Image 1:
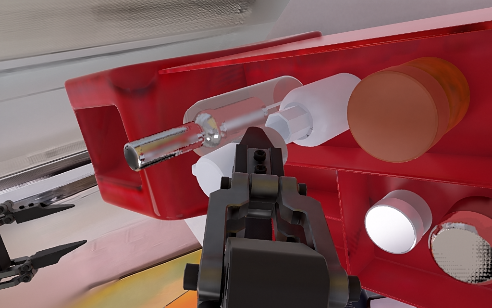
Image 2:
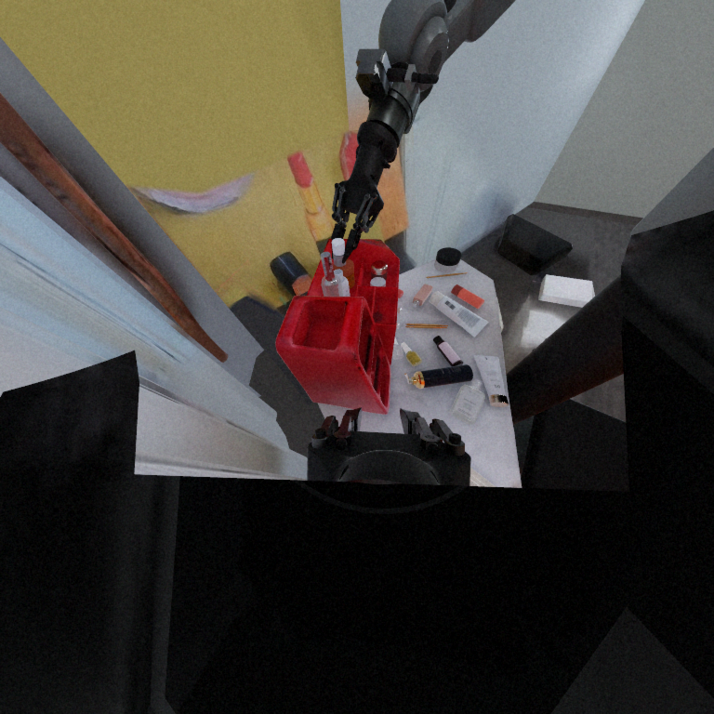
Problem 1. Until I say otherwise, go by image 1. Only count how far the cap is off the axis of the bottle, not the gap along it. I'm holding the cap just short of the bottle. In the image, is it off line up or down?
down

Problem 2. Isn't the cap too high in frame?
No

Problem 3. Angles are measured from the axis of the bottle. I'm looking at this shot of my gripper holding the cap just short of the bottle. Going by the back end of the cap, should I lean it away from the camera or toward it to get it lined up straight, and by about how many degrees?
Toward the camera, 1.7°

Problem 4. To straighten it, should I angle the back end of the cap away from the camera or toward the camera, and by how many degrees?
Toward the camera, 1.7 degrees

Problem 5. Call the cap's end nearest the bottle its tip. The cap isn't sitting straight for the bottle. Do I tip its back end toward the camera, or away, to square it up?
Toward

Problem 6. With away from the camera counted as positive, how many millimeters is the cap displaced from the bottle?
-4.1 mm

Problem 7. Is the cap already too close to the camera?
Yes

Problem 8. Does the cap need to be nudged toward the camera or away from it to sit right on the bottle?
Away from it

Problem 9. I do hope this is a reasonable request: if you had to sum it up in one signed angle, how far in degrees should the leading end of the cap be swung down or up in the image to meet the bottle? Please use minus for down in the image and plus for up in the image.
-2.6°
